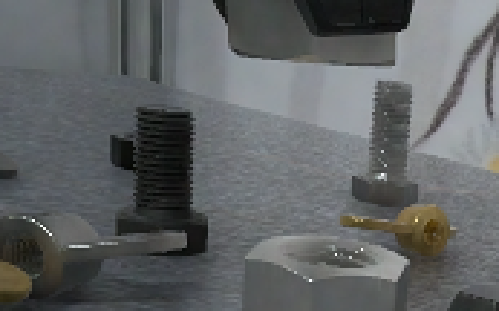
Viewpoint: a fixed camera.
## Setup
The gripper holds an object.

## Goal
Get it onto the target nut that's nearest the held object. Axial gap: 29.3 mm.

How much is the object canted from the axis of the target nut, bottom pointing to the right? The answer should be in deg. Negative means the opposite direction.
4.8

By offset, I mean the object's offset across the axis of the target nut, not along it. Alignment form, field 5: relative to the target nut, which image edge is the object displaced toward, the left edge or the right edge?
Left edge

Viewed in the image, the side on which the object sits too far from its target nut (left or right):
Left

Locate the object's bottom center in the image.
(316, 61)

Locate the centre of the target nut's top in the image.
(332, 252)

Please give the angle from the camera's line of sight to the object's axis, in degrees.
88.0

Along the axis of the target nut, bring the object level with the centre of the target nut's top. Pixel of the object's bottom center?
(304, 246)
